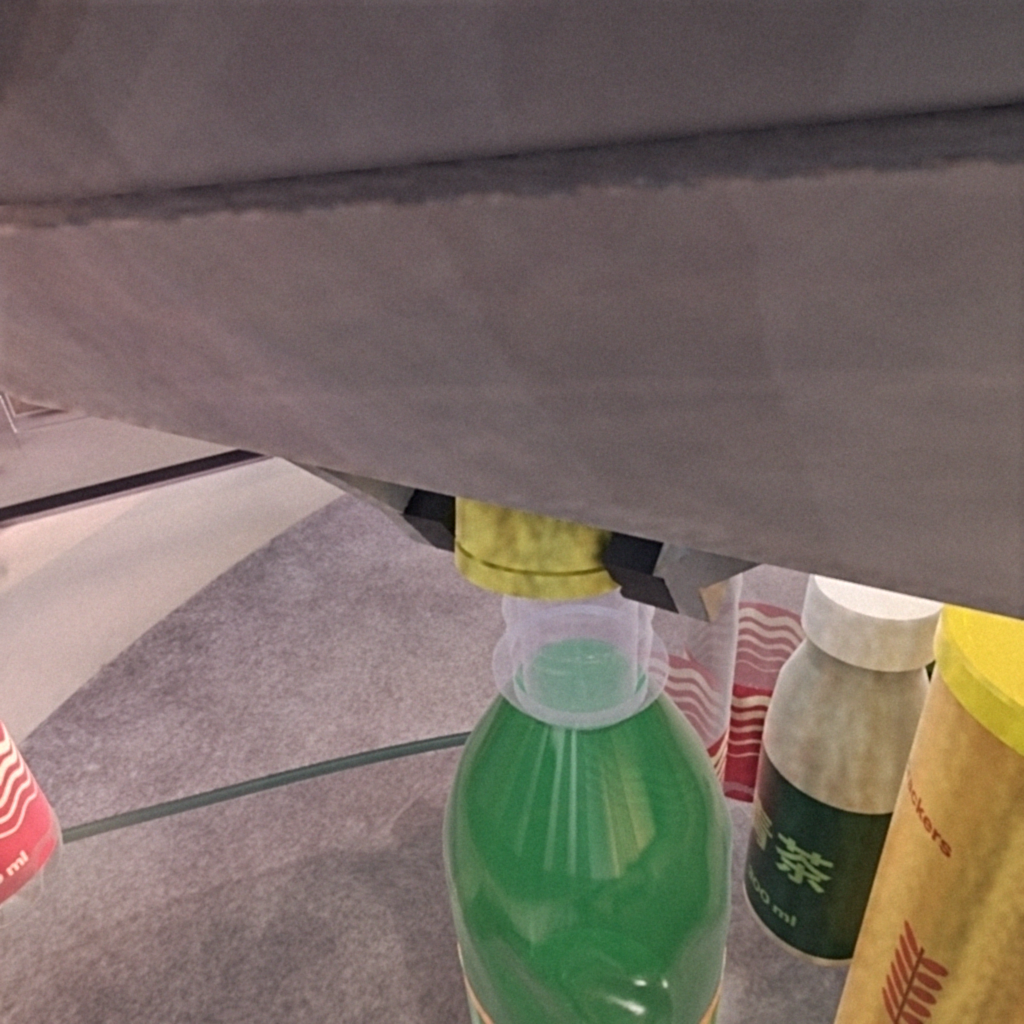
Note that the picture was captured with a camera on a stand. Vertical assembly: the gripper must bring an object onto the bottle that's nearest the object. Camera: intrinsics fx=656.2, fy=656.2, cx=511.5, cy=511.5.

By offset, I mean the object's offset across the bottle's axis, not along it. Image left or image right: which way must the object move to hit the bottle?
Image right
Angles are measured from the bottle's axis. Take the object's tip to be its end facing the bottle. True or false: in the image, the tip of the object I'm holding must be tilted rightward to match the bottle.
True
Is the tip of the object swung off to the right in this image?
No.
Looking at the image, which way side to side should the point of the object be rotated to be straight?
Right
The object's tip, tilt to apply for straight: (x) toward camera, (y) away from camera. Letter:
y
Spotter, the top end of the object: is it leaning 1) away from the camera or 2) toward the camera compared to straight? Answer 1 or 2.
1
